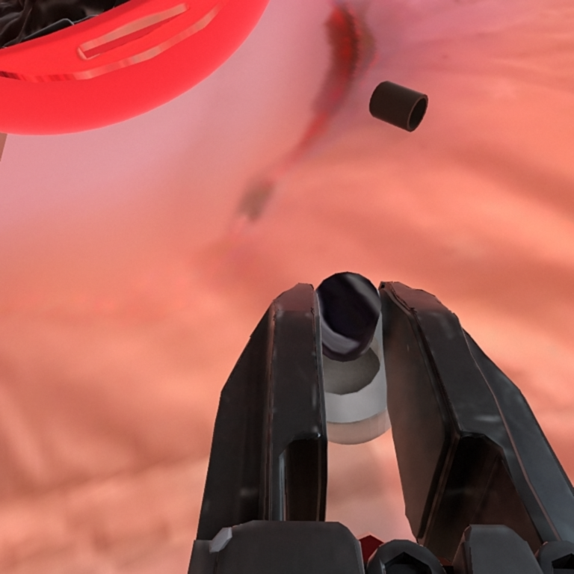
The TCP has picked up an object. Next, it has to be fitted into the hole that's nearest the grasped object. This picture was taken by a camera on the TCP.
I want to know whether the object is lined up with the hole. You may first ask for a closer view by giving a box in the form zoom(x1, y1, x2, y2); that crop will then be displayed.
zoom(270, 250, 430, 410)
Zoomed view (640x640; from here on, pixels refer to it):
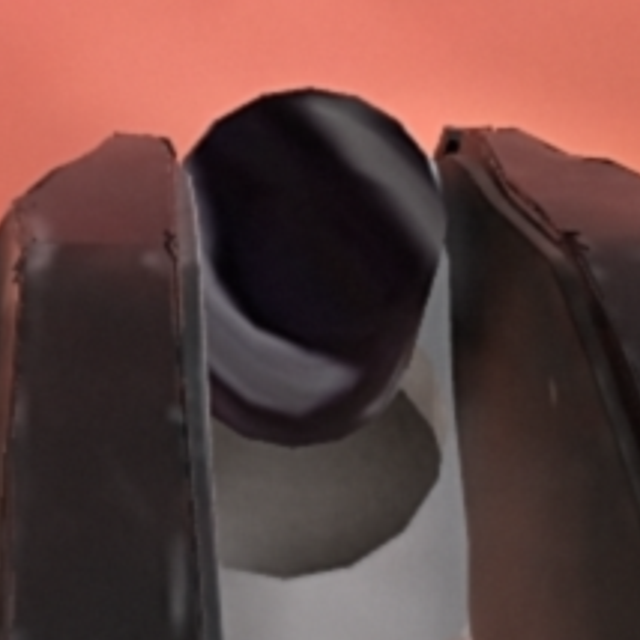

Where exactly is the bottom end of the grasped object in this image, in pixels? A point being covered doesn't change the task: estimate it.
(291, 335)

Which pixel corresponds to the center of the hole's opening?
(284, 422)

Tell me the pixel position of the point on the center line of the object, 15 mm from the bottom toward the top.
(306, 224)

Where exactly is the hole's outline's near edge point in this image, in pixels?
(314, 577)

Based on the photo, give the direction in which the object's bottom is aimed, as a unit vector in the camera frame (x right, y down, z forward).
[0.05, 0.49, 0.87]

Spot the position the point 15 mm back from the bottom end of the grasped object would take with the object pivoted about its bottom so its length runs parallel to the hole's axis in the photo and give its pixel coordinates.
(271, 224)

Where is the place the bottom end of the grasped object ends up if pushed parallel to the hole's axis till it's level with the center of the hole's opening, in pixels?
(300, 385)

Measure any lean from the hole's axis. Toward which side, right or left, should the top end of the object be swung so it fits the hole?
left

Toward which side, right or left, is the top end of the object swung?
right

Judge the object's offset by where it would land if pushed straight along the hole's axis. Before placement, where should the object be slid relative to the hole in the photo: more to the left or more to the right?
It should be slid more to the left.

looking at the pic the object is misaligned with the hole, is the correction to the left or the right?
to the left

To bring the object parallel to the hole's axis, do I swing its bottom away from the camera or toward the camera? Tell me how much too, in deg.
toward, 1°

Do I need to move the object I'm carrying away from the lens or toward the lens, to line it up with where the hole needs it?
I need to move it toward the lens.

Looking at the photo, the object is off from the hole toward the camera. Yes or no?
No
